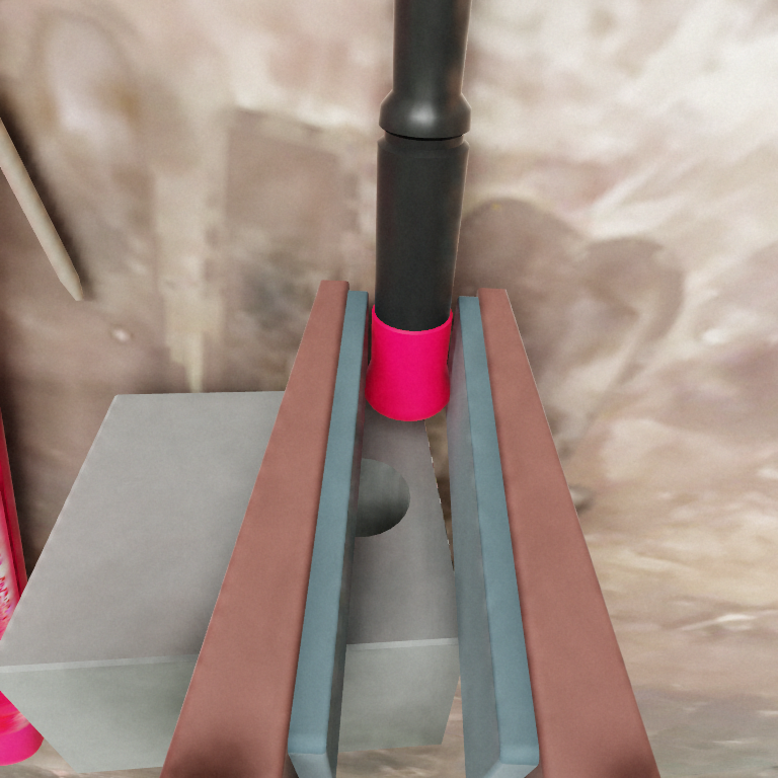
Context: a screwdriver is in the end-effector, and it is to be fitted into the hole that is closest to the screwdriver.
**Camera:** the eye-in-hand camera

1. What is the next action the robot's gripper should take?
Move the screwdriver 0.67 cm left and 1.40 cm toward the camera. Then slide it straight in.
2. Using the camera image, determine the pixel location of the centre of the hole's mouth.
(360, 494)
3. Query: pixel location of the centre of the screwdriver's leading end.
(406, 393)
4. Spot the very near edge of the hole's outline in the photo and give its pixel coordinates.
(356, 537)
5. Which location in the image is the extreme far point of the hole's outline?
(363, 458)
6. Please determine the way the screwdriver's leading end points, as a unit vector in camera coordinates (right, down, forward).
[-0.03, 0.77, 0.64]
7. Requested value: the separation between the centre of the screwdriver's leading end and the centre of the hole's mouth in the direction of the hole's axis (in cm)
0.94 cm
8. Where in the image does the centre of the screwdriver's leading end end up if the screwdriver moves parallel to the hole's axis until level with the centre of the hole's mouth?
(403, 434)
